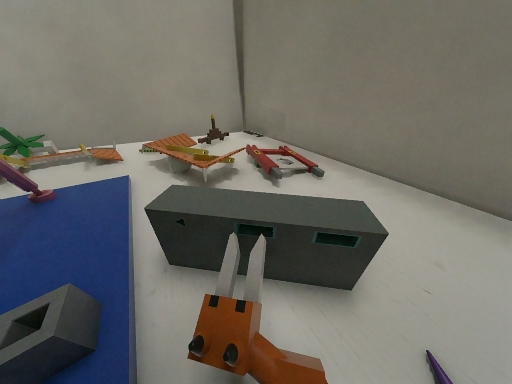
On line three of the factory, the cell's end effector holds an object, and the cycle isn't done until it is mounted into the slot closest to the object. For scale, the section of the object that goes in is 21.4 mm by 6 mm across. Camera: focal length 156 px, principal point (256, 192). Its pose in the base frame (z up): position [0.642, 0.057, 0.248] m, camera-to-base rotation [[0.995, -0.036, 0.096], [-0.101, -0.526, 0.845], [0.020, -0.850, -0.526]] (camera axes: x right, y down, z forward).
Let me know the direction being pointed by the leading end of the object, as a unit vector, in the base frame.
[0.23, 0.89, 0.39]

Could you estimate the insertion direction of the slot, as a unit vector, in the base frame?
[0.23, 0.97, 0.00]

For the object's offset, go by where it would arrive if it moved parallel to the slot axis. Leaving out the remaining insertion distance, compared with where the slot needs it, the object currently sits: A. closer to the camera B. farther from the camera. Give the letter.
A

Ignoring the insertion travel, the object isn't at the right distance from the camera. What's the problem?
It's too close to the camera.

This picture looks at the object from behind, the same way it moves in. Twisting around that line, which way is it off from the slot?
Counterclockwise.

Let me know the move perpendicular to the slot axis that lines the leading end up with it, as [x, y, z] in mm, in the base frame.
[2.1, -0.5, -8.0]

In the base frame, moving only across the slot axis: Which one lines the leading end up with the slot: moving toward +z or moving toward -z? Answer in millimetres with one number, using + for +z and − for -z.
-8.0

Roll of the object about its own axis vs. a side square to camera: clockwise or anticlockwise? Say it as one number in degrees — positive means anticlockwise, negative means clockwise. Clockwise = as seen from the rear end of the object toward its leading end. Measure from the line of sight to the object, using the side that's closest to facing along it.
19

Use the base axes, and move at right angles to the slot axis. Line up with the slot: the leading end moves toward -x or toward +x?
+x

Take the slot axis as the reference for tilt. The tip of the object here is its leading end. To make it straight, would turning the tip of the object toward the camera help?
No

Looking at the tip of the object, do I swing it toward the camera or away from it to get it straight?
Away

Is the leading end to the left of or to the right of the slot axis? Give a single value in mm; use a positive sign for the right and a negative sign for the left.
-3.3

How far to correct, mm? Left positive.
-3.3 mm

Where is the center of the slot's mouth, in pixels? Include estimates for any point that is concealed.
(254, 230)

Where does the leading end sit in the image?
(248, 234)

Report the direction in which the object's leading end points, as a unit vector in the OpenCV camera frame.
[0.14, -0.81, 0.57]

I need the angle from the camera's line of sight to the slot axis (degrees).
46

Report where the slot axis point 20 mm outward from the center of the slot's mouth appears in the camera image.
(249, 255)

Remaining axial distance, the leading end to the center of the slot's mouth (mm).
11.7 mm

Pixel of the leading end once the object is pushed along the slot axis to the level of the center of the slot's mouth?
(251, 221)
